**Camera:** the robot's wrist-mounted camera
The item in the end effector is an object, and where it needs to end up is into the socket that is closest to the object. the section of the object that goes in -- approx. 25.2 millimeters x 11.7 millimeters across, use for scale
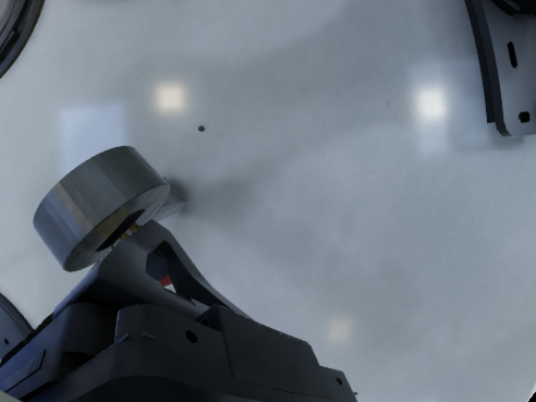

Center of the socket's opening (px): (120, 231)
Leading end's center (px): (122, 235)
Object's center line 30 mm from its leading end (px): (168, 280)
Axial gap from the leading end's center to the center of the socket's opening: 1.3 mm
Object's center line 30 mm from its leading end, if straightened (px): (165, 283)
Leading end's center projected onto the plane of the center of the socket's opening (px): (120, 233)
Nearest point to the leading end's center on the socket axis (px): (122, 233)
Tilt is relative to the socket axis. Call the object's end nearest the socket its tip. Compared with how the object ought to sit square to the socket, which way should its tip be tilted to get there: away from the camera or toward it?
Away from the camera
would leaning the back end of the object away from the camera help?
no
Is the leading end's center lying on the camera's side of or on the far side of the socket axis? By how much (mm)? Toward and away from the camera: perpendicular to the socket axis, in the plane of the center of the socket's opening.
Unclear from this view: probably between 0.0 mm and 10.0 mm to the far side. I'd look again from closer, or from another side.
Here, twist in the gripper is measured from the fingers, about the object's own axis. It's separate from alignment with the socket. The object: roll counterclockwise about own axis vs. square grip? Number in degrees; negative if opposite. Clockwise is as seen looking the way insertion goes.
8
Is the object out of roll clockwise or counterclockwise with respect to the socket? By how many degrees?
Counterclockwise, 8°
